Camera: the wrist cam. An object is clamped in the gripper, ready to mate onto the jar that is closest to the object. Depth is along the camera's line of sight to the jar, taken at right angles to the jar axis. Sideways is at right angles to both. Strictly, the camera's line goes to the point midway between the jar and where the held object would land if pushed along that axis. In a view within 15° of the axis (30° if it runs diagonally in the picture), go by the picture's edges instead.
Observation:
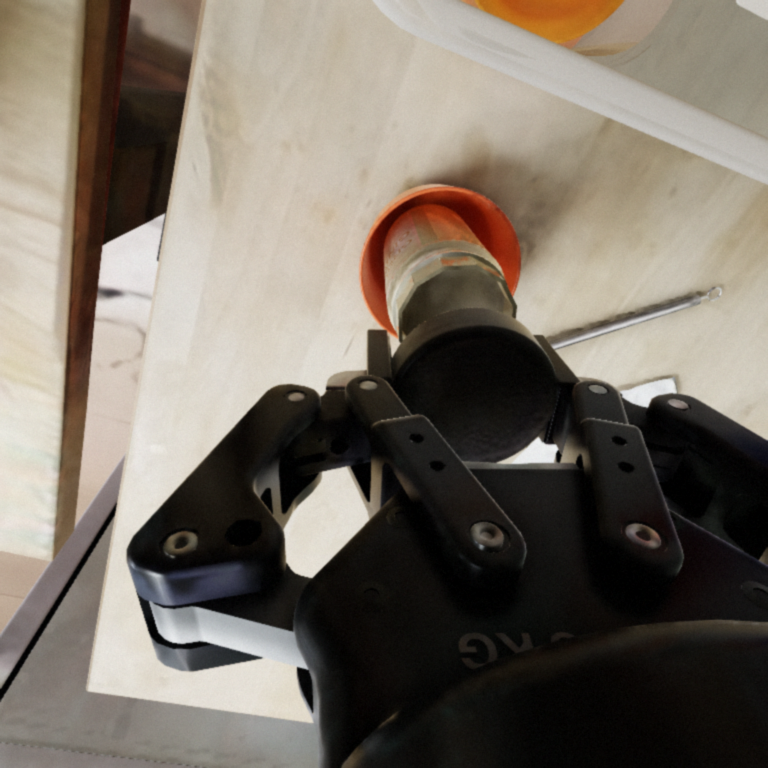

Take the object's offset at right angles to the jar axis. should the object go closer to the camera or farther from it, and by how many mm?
closer to the camera, 6.1 mm
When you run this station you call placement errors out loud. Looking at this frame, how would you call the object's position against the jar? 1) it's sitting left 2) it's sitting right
1
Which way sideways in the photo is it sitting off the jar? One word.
left
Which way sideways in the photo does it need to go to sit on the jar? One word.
right
